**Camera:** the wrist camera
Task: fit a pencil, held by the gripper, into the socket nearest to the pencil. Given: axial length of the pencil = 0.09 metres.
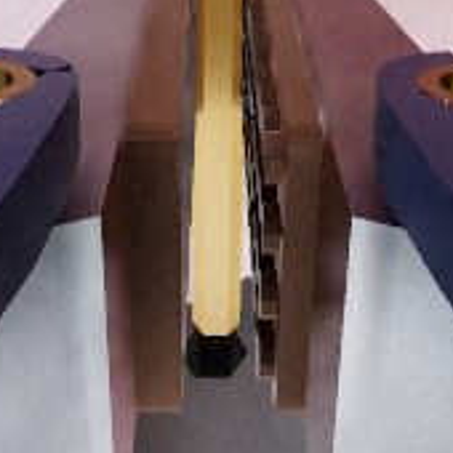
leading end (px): (216, 321)
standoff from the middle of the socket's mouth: 7.4 mm
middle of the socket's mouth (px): (213, 351)
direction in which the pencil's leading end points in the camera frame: [-0.01, 0.86, 0.51]
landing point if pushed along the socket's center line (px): (216, 350)
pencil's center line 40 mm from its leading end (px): (218, 49)
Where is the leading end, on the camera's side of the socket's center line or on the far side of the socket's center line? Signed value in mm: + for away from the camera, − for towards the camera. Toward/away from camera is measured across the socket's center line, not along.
0.1
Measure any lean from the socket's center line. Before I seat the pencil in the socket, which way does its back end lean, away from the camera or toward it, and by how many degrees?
Away from the camera, by 16 degrees.
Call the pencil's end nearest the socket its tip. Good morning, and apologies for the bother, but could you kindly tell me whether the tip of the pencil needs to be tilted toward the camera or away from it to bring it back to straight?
Away
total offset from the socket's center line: 0.5 mm
